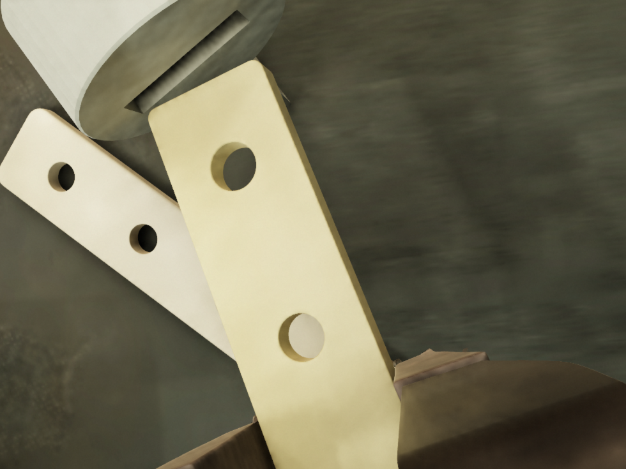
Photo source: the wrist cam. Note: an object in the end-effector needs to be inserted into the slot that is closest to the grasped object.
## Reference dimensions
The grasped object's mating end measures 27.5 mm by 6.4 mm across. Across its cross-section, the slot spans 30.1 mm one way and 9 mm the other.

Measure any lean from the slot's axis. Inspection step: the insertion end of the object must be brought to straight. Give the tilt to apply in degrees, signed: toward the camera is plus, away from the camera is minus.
6°

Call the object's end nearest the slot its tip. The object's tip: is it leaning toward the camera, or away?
away

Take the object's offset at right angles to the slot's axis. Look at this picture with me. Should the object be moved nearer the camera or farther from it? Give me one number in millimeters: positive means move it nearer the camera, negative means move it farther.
+4.0 mm

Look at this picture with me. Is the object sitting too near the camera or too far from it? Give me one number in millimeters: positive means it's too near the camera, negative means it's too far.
-4.0 mm

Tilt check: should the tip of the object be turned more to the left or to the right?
left

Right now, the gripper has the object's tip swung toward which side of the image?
Right

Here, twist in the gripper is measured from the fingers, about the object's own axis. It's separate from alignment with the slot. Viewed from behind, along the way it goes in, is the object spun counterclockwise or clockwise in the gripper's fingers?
counterclockwise

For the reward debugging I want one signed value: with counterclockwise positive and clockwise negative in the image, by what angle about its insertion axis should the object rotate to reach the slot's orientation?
-2°

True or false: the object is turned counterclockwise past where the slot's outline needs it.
True
